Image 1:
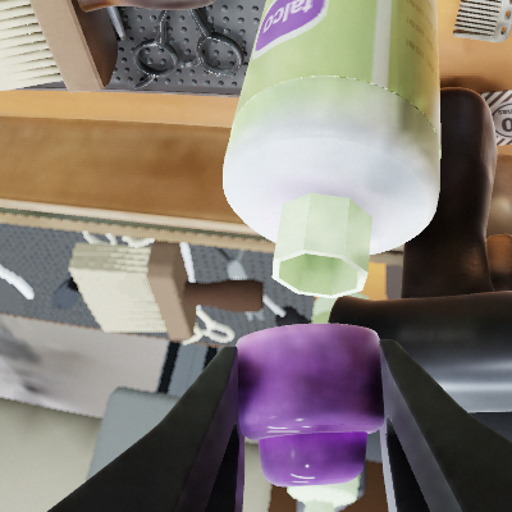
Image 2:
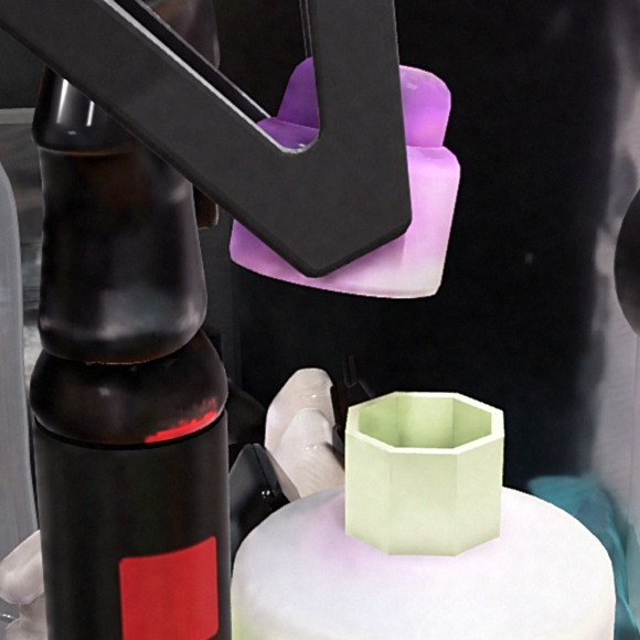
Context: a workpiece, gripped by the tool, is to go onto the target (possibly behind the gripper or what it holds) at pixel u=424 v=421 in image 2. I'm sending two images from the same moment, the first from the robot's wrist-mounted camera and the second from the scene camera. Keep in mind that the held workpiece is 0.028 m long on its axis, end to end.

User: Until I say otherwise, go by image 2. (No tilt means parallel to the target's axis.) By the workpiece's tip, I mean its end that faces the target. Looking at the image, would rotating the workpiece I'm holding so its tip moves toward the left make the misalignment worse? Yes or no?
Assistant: Yes
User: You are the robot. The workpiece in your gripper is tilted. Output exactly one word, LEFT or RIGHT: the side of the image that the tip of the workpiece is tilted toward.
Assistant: LEFT
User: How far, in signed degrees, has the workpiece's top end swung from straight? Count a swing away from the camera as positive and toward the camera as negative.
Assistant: +11°
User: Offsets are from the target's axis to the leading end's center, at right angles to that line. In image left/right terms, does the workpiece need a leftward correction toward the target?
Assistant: No
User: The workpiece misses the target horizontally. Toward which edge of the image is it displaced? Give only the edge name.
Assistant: left
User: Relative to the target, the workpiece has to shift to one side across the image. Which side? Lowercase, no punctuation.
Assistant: right
